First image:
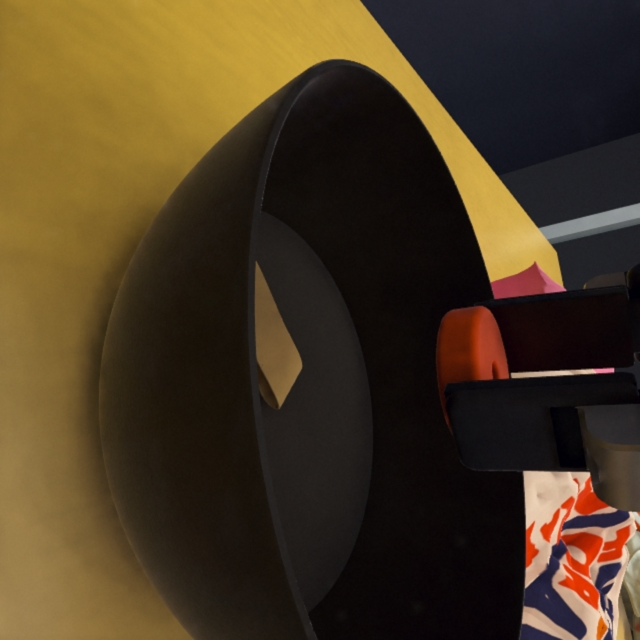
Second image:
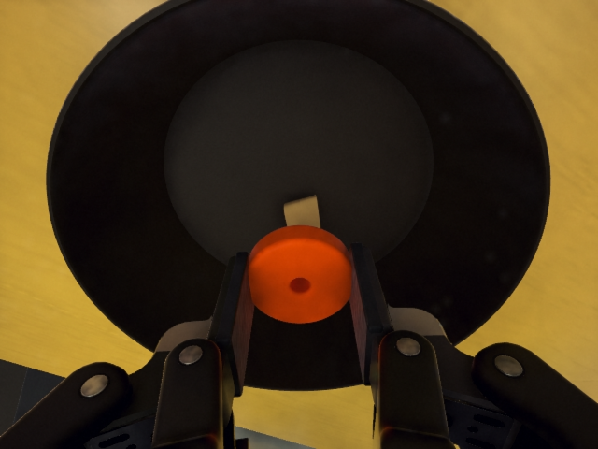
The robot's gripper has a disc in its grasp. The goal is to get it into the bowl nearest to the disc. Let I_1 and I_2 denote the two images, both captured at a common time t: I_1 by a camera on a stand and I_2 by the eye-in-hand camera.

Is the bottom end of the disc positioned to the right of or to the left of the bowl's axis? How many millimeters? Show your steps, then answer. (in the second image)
Leading end at (299, 267), bowl at (298, 260)
Gap along the axis ≈ 3.0 mm
Pushed straight in, it lands at (299, 261)
Its miss has a component of 1.6 px to the right
Scale that way ≈ 2.78 px/mm
Offset = 1.6 / 2.78 = 0.6 mm
Answer: right, 0.6 mm

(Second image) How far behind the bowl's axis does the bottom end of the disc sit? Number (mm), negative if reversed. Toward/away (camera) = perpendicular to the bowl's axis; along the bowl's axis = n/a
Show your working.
The second image: leading end at (299, 267), bowl at (298, 260)
The first image: leading end at (457, 378), bowl at (447, 380)
Let g be the gap along the axis, d the offset away from the second image's camera, and s the offset to the right in the second image
s ≈ 0.6 mm
In the second image it looks 2.3 mm out along the axis: 0.65 g + 0.76 d = 2.3
In the first image it looks 2.6 mm out along the axis: 0.95 g - 0.15 d - 0.26 s = 2.6
Solving: g = 3.0 mm, d = 0.5 mm
Answer: 0.5

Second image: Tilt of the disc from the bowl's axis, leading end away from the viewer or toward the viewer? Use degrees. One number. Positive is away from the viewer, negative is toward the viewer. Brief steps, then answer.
Leading end at (299, 267)
10 mm back along its center line: (300, 286)
If it were straight, that would be at (299, 287)
The difference has a component of 1.1 px toward the viewer
At about 2.2 px/mm, that's 1.1 / 2.2 = 0.5 mm
Its tail end leans asin(0.5 / 10) = 3° that way, so its leading end points away from the viewer
Answer: 3

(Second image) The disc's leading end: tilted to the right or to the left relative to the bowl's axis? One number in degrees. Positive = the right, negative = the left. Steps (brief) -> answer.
Leading end at (299, 267)
10 mm back along its center line: (300, 286)
If it were straight, that would be at (299, 287)
The difference has a component of 0.3 px to the right
At about 3.03 px/mm, that's 0.3 / 3.03 = 0.1 mm
Its tail end leans asin(0.1 / 10) = 1° that way, so its leading end points to the left
Answer: -1
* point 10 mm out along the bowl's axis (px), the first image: (484, 375)
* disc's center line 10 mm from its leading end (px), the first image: (495, 375)
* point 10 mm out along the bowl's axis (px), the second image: (298, 280)
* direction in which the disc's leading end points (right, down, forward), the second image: [-0.01, -0.52, 0.85]
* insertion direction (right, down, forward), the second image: [0.00, -0.56, 0.83]
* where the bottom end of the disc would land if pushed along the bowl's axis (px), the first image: (446, 379)

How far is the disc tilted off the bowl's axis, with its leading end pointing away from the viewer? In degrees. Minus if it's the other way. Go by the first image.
-1

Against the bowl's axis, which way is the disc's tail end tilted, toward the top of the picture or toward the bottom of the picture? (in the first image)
down

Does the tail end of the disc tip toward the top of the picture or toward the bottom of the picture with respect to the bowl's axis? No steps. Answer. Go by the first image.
down
